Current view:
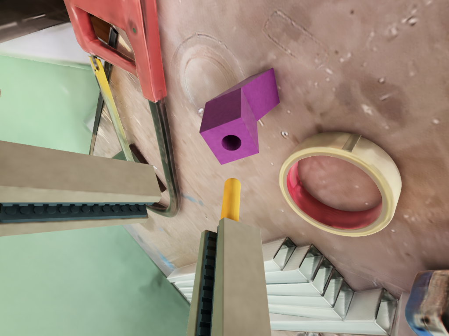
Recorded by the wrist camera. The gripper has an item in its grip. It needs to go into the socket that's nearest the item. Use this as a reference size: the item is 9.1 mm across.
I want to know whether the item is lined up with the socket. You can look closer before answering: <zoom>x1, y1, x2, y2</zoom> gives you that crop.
<zoom>170, 90, 320, 240</zoom>
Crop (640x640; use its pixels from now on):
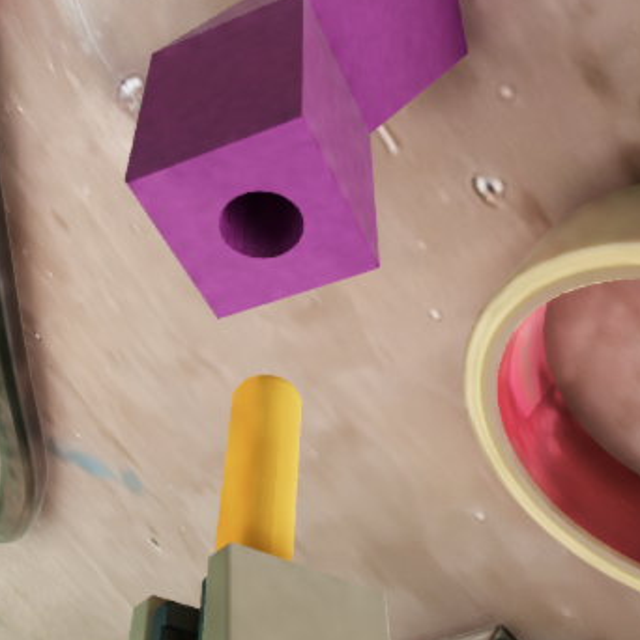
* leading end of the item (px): (267, 384)
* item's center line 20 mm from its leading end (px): (256, 517)
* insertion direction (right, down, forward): [0.05, -0.70, 0.71]
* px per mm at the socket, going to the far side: 5.2
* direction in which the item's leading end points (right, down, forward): [0.09, -0.76, 0.65]
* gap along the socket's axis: 30 mm
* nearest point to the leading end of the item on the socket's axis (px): (253, 368)
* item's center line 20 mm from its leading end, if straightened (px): (262, 509)
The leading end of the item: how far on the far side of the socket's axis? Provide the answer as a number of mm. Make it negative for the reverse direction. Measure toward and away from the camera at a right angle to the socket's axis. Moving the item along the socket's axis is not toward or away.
+3
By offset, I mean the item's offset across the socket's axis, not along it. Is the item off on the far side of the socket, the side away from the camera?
Yes
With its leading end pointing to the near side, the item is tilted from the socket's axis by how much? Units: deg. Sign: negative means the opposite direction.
+5
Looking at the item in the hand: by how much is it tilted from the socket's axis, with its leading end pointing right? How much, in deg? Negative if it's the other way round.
+2
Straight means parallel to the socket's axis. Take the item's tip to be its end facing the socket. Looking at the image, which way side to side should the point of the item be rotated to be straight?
Left
